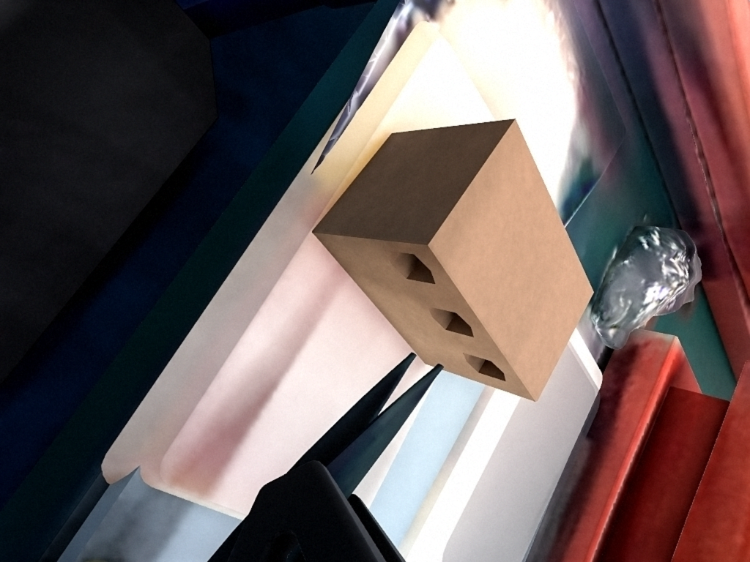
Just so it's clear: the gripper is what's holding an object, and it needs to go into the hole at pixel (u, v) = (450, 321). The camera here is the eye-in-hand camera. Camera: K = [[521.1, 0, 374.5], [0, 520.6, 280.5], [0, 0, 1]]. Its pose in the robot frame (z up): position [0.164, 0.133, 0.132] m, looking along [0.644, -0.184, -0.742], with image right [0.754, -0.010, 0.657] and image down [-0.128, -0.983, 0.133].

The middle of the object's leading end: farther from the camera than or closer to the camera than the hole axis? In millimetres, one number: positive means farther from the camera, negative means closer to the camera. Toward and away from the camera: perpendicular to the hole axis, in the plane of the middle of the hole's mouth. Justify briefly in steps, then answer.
Leading end at (427, 358), hole at (450, 321)
Gap along the axis ≈ 14.8 mm
Pushed straight in, it lands at (457, 310)
Its miss has a component of 13.1 px closer to the camera
Scale that way ≈ 1.44 px/mm
Offset = 13.1 / 1.44 = 9.1 mm
Answer: -9.1
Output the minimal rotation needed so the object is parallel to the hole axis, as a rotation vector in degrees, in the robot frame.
[-4, 5, 5]
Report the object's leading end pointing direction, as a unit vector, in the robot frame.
[0.79, 0.61, 0.11]
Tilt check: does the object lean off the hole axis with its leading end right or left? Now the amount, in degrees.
right, 8°
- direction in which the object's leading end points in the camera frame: [0.66, -0.68, 0.32]
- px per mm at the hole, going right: 3.8
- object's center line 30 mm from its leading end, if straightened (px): (358, 469)
